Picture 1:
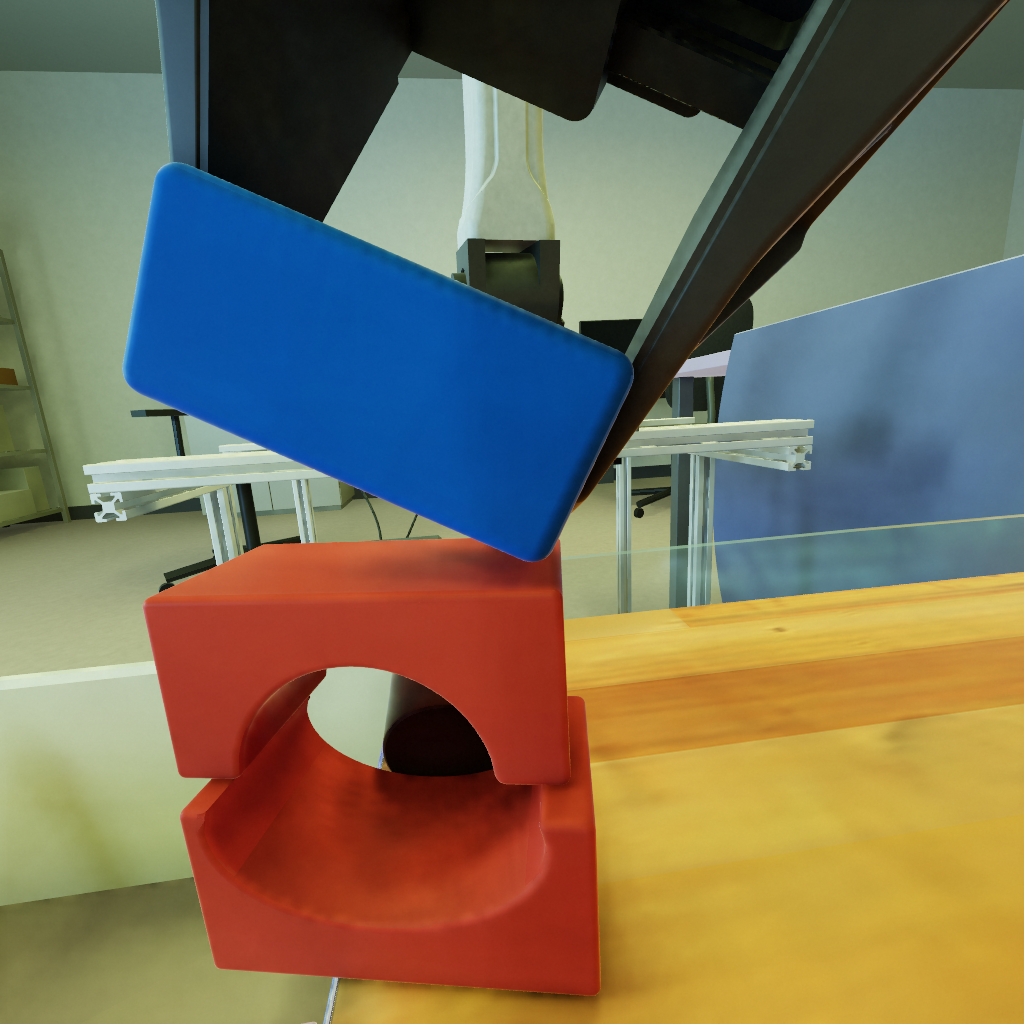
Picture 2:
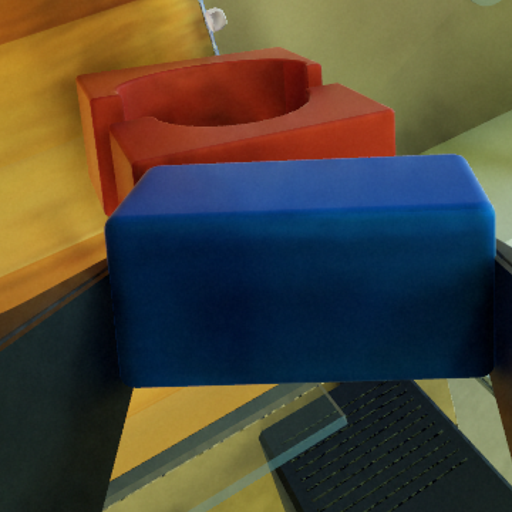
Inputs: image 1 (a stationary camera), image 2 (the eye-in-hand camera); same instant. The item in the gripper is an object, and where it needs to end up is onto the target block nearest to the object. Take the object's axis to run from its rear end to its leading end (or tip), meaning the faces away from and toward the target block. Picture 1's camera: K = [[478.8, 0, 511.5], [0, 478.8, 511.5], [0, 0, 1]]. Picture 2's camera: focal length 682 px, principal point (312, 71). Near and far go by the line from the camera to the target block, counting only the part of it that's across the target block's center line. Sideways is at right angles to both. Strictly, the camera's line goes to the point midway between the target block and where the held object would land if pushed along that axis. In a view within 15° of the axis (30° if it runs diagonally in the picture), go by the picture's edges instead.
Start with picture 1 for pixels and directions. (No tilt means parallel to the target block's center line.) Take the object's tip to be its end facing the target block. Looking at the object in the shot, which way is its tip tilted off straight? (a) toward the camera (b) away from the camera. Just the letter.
b

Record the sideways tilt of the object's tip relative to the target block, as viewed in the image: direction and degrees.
Left, 23°
